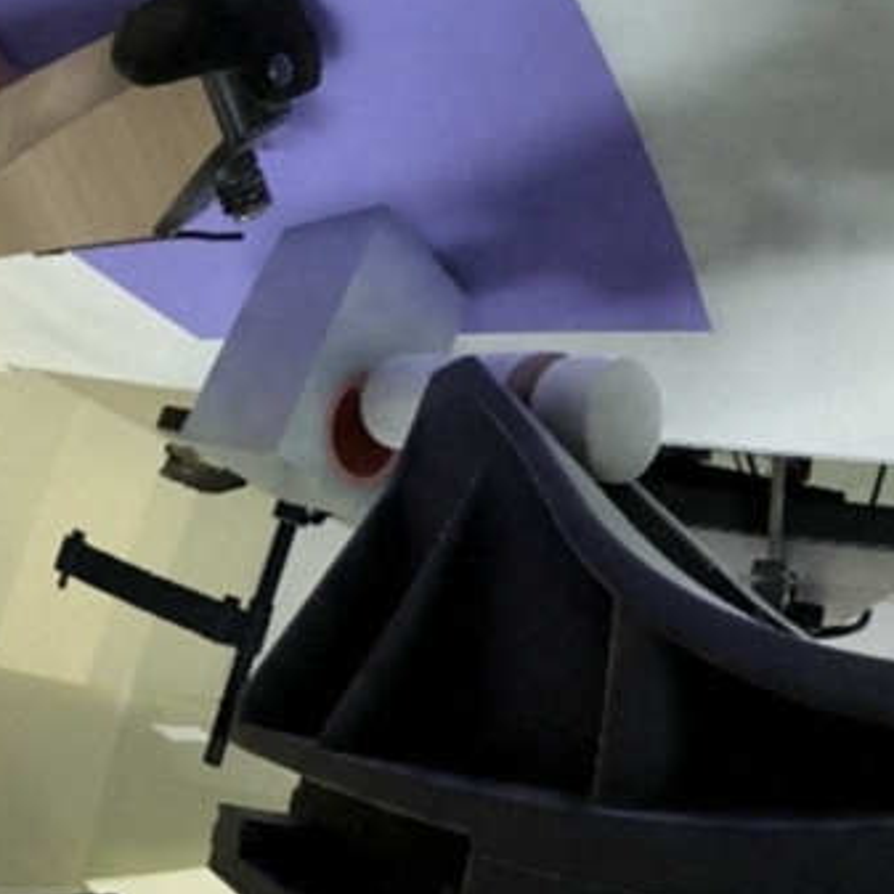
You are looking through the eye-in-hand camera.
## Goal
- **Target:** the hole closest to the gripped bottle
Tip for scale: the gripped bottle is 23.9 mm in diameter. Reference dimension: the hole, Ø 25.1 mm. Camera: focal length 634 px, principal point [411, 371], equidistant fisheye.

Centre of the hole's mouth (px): [366, 429]
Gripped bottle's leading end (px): [395, 401]
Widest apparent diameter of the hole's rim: 96 px
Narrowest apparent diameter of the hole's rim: 66 px
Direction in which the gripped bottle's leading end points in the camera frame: [-0.51, 0.00, 0.86]
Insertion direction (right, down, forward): [-0.77, 0.00, 0.64]
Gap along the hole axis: 4.3 mm
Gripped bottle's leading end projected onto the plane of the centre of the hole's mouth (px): [383, 401]
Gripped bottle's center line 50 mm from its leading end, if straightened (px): [569, 407]
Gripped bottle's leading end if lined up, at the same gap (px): [378, 430]

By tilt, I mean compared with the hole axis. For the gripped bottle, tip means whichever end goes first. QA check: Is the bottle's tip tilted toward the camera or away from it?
The tip is tilted 19° away from the camera.

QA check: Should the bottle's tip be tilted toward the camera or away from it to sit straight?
The tip should be tilted 19° toward the camera.

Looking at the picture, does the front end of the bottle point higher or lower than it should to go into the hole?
higher

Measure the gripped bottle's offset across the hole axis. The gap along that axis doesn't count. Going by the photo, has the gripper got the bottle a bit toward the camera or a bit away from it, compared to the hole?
A bit away from the camera, 5.8 mm.

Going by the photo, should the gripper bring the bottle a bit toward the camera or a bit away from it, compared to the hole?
A bit toward the camera, 5.8 mm.
